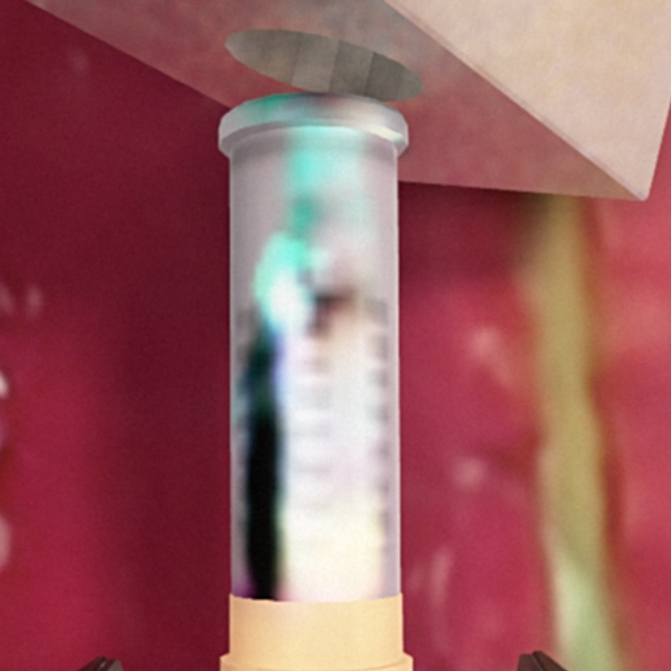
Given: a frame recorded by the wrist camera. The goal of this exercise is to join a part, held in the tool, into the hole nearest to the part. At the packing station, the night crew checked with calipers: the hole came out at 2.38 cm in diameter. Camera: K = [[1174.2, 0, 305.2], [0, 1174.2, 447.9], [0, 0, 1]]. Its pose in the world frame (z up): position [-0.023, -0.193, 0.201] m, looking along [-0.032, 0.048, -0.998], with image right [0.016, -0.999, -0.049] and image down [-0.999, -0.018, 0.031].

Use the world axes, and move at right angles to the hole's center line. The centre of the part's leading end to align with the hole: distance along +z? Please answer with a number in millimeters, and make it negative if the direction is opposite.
5.7
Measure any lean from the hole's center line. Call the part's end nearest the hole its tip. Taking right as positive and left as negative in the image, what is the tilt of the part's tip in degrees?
-13°
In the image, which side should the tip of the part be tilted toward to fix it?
Right
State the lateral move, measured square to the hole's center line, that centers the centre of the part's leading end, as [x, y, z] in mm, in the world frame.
[-0.1, -0.5, 5.7]
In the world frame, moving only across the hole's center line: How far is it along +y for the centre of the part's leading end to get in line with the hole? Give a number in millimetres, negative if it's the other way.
-0.5
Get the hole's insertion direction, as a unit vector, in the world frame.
[0.98, -0.21, 0.00]
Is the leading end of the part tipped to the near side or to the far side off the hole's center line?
far side
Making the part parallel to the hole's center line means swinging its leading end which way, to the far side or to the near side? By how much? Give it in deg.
5° to the near side
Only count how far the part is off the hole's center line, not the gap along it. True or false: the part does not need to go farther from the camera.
True
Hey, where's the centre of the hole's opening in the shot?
(324, 67)
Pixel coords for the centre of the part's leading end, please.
(313, 120)
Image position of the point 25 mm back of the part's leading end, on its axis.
(314, 322)
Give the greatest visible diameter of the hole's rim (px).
204
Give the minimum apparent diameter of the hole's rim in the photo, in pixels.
57
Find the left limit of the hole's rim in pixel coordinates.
(224, 43)
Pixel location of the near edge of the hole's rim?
(331, 37)
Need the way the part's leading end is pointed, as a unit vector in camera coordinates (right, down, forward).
[-0.01, -1.00, 0.03]
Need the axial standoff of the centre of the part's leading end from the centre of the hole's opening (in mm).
5.0
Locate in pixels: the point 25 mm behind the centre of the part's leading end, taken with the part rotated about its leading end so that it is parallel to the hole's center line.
(268, 318)
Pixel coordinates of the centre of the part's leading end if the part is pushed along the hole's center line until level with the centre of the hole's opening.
(321, 80)
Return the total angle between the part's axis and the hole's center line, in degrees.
14
